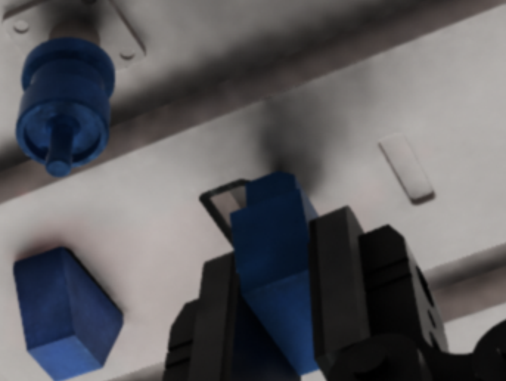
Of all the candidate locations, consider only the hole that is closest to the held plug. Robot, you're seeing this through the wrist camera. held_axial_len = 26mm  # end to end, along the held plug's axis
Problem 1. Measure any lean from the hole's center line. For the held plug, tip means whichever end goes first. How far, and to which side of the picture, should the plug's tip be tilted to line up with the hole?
2° to the right

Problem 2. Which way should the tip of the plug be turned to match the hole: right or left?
Right

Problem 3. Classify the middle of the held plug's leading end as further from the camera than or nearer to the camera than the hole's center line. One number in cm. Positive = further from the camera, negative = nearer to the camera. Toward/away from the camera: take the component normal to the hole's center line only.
-0.78

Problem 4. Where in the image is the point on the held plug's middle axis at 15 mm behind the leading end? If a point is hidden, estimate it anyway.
(297, 272)

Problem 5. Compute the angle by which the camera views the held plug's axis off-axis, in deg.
42

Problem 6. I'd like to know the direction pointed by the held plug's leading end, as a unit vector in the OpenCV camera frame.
[-0.06, -0.59, 0.81]

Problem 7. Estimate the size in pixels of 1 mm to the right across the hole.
5.7

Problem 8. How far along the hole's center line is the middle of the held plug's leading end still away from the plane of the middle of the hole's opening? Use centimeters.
0.50 cm

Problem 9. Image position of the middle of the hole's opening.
(256, 223)

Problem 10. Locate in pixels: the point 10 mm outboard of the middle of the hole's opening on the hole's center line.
(259, 265)

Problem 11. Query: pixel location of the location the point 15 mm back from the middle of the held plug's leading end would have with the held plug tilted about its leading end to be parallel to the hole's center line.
(294, 275)

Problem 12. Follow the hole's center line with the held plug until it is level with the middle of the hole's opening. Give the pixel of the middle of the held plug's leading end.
(285, 187)

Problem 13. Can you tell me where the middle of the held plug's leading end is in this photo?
(287, 208)
